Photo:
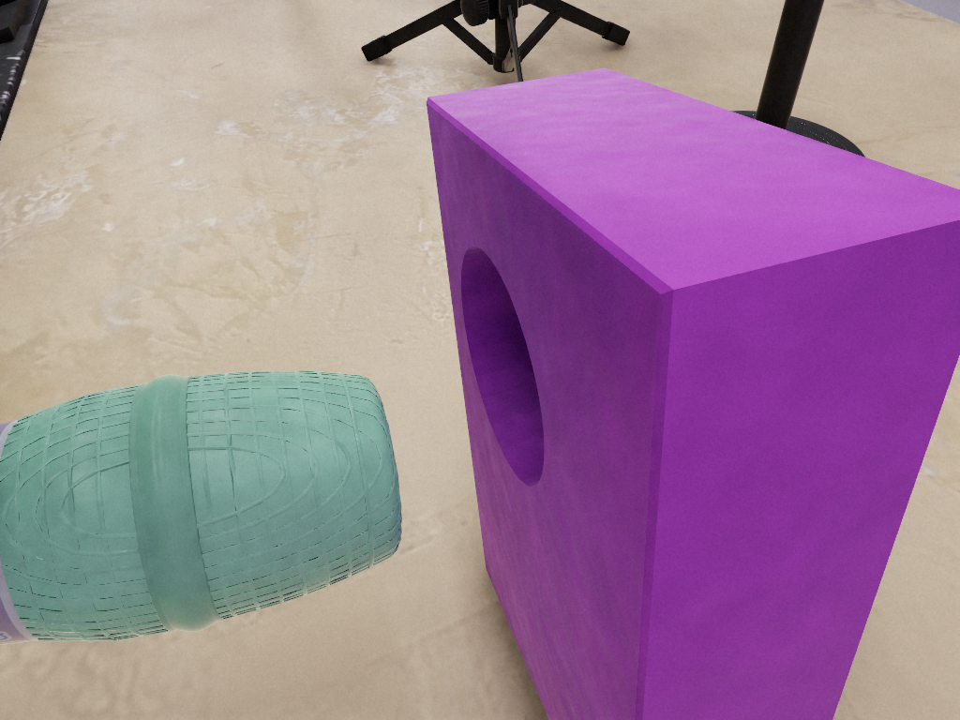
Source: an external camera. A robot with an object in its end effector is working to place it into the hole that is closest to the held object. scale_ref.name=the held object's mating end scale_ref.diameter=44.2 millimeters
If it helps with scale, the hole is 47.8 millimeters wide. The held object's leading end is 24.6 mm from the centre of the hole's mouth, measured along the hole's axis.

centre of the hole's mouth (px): (497, 367)
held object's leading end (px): (388, 462)
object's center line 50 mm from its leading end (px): (111, 512)
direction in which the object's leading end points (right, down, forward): [0.95, -0.14, 0.28]
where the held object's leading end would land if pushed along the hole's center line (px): (505, 430)
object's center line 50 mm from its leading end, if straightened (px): (122, 535)

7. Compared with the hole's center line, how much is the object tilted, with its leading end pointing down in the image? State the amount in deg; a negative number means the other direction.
5

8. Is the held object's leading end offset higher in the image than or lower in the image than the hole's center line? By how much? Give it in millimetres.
lower, 13 mm

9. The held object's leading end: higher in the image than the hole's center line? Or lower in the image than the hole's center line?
lower

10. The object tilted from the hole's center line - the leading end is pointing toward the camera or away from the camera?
away

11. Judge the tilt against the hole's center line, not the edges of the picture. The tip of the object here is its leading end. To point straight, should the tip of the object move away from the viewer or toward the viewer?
toward

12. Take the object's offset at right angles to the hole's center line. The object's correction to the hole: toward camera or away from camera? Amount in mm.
Toward camera, 8 mm.
